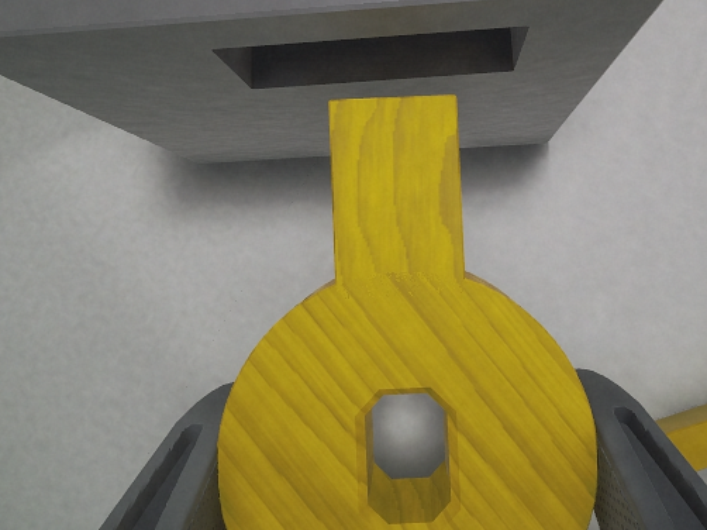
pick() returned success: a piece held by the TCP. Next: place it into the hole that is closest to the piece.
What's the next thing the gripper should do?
Swing the piece's back end 6.9° closer to the camera, pivoting on its leading end. Roll it 3.3° counterclockwise, as seen from its back end. Shift the piece 2.6 mm left and 0.6 mm closer to the camera. Then push it straight in.
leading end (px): [394, 107]
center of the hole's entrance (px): [375, 61]
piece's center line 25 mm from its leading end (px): [400, 270]
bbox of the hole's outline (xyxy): [210, 25, 529, 89]
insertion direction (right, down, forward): [-0.05, -0.99, 0.16]
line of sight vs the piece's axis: 77.8°
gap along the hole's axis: 7.3 mm
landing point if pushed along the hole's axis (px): [392, 62]
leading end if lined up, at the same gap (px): [376, 106]
